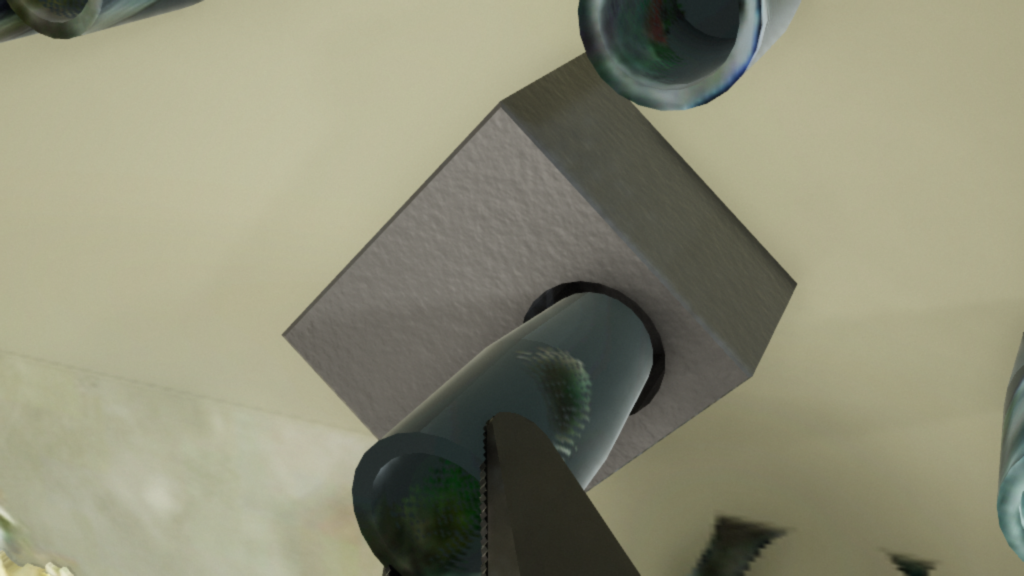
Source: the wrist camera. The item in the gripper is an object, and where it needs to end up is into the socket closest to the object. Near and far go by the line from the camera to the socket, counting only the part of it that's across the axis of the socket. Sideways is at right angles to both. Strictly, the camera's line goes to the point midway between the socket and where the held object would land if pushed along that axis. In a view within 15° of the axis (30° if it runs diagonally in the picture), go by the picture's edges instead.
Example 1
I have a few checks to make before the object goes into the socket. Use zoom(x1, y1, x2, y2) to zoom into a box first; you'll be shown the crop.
zoom(280, 96, 760, 576)
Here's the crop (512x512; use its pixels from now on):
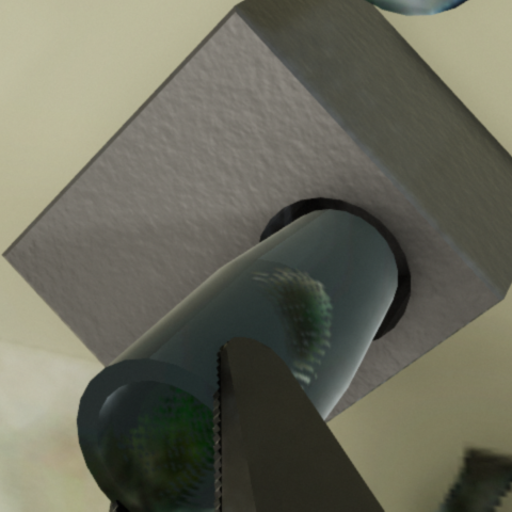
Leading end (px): (337,268)
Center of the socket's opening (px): (331,273)
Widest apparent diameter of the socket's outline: 165 px
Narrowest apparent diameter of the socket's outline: 137 px
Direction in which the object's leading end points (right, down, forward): [0.43, -0.35, 0.83]
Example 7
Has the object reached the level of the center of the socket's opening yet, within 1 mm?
No
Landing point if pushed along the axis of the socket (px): (344,259)
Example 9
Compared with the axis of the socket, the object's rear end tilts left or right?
Left
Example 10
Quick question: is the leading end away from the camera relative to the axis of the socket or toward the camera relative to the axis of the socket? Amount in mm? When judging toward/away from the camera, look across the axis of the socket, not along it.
3 mm toward
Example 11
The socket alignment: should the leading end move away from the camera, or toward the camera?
Away
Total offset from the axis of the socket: 3 mm
